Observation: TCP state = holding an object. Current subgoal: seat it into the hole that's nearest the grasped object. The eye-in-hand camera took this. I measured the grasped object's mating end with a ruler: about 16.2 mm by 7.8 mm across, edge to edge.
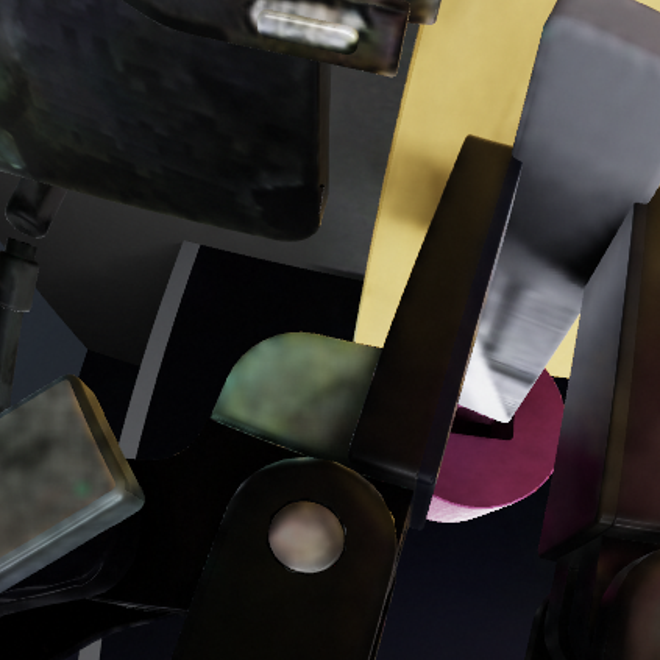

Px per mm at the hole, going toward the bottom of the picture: 3.7
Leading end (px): [484, 400]
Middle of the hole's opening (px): [478, 416]
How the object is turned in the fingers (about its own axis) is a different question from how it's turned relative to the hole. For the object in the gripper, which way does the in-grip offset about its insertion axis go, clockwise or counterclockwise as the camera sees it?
clockwise
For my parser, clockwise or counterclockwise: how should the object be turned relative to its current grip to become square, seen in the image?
counterclockwise
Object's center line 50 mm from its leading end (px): [514, 336]
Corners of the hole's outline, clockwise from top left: [443, 391], [515, 402], [512, 441], [439, 431]
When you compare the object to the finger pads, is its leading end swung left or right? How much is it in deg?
0°
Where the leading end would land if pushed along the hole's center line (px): [483, 401]
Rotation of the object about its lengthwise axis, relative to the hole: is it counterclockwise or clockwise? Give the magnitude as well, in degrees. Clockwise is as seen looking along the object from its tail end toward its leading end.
Clockwise, 16°
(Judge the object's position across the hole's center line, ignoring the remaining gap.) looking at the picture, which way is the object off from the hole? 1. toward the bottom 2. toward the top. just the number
2
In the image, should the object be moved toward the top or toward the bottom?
Bottom
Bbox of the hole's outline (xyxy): [439, 391, 515, 441]
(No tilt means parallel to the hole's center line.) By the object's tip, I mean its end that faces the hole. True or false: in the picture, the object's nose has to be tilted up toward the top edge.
False
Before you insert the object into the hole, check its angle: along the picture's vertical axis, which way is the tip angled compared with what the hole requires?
Up
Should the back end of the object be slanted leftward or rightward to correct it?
It should be slanted rightward.
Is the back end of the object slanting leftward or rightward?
It slants leftward.
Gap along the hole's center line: 1 mm
